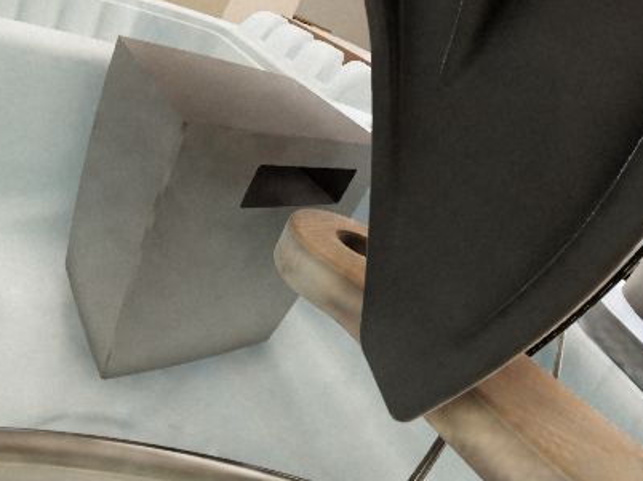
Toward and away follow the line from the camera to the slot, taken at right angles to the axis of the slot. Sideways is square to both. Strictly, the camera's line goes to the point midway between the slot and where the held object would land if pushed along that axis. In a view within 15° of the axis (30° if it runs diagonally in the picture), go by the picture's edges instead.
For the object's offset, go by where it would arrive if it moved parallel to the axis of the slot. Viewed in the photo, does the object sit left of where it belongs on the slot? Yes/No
Yes

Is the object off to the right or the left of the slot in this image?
The left

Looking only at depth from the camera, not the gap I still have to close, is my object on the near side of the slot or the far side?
It's on the far side.

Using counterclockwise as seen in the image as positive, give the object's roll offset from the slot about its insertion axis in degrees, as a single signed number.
-4

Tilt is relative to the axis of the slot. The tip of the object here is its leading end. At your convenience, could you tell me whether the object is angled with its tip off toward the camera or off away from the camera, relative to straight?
Away
